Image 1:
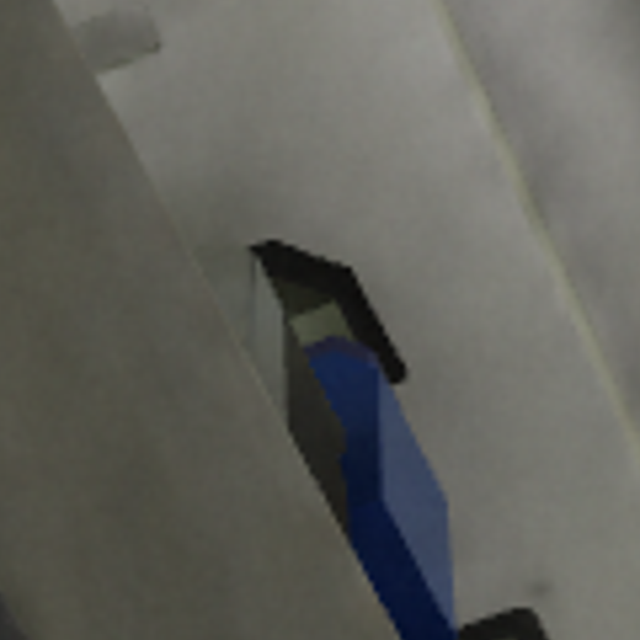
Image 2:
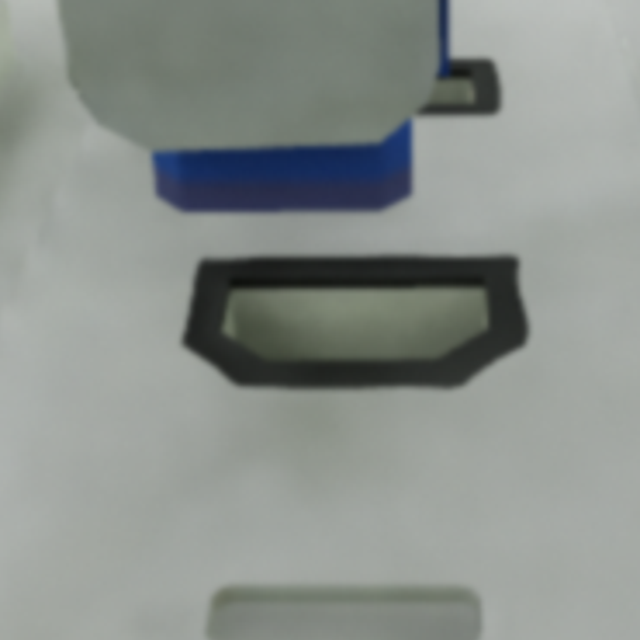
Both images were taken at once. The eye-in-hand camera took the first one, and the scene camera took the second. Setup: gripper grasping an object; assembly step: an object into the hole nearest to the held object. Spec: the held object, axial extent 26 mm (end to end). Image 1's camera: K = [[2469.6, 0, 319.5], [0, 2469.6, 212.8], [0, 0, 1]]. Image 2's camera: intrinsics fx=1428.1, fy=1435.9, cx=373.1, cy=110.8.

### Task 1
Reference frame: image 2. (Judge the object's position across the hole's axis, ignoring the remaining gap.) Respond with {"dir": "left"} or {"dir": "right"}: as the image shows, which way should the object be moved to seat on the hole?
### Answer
{"dir": "right"}
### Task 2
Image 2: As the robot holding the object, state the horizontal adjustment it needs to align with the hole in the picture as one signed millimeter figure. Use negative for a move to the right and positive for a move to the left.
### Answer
-4 mm
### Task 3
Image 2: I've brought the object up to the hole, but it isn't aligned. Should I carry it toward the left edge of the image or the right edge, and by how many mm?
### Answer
The right edge, 4 mm
